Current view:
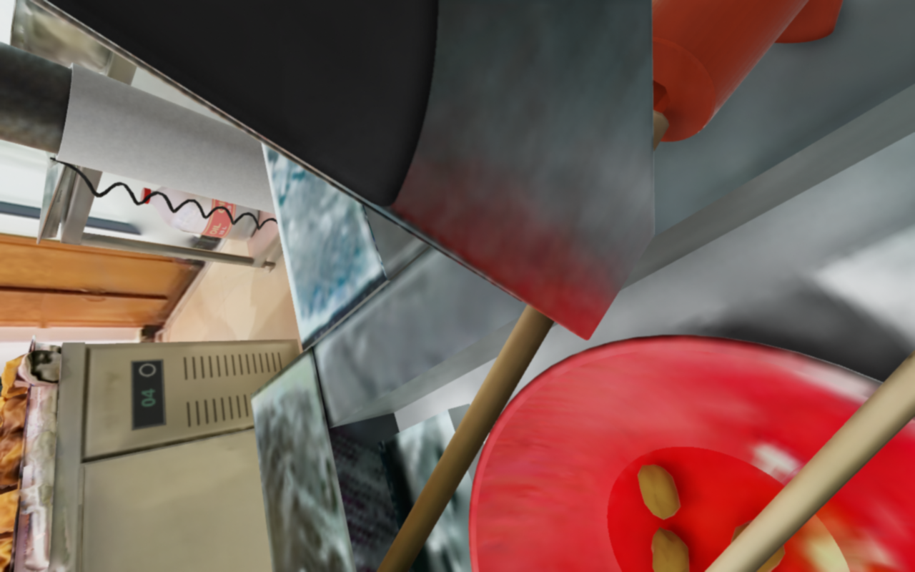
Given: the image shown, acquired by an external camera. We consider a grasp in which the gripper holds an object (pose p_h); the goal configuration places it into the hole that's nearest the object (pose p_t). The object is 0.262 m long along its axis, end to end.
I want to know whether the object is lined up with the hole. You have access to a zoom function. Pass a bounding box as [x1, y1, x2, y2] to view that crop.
[610, 50, 710, 150]
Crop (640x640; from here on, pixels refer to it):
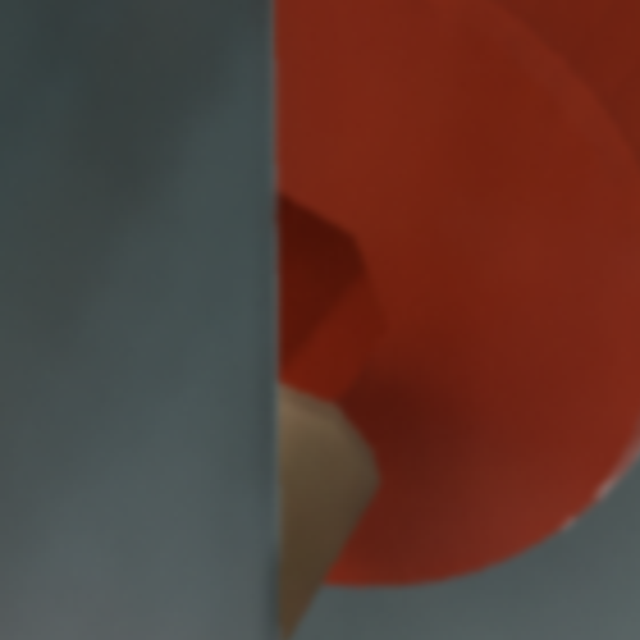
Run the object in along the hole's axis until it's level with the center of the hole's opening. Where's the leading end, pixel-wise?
[334, 358]
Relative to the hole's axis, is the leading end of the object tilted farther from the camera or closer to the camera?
Closer
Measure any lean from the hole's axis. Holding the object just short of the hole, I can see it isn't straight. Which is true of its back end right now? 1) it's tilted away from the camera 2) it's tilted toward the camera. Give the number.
1
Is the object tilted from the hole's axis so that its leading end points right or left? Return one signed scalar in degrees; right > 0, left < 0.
-11
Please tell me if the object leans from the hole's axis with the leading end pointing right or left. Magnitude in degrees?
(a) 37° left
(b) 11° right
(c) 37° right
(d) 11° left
d
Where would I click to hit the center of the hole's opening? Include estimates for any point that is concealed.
[255, 297]
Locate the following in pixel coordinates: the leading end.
[281, 422]
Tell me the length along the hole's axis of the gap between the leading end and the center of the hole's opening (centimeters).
0.24 cm
